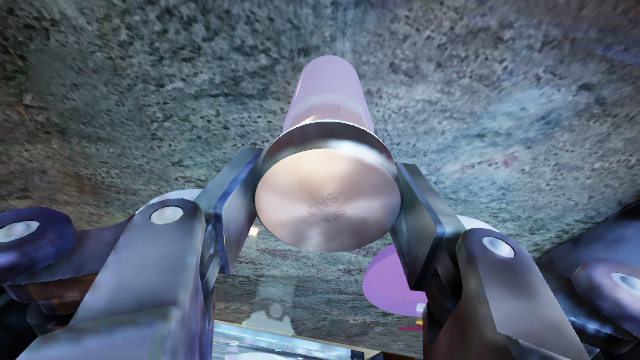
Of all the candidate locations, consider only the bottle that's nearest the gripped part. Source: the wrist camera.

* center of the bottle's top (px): (327, 157)
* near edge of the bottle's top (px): (328, 113)
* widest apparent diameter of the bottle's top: 91 px
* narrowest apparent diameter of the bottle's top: 76 px
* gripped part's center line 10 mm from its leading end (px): (327, 201)
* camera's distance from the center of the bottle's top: 10.1 cm
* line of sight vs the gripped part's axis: 39°
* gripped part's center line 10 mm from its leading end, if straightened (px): (327, 201)
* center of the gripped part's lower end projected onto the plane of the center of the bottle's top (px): (327, 147)

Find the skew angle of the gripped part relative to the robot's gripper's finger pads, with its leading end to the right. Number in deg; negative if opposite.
-1

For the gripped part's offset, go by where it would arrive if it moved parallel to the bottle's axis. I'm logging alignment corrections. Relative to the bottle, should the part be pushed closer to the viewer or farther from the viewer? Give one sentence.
It should be pushed farther from the viewer.
